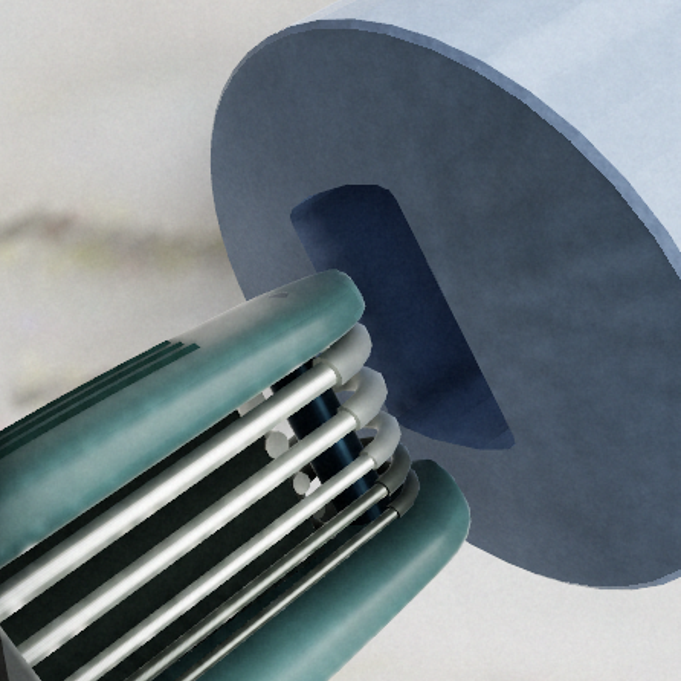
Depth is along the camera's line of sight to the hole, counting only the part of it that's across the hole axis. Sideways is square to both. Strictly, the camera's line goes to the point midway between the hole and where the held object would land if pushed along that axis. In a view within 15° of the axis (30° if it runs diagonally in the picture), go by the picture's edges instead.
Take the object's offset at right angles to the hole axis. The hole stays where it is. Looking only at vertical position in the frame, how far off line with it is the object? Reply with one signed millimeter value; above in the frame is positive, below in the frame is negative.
-7.0 mm
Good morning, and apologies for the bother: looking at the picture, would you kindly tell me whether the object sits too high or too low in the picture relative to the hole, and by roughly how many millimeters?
Too low, by 7.0 mm
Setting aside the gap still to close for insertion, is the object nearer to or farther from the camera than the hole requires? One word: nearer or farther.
nearer
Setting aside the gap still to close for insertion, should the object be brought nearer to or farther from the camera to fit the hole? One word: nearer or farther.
farther
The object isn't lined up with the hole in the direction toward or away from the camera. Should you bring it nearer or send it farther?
Farther
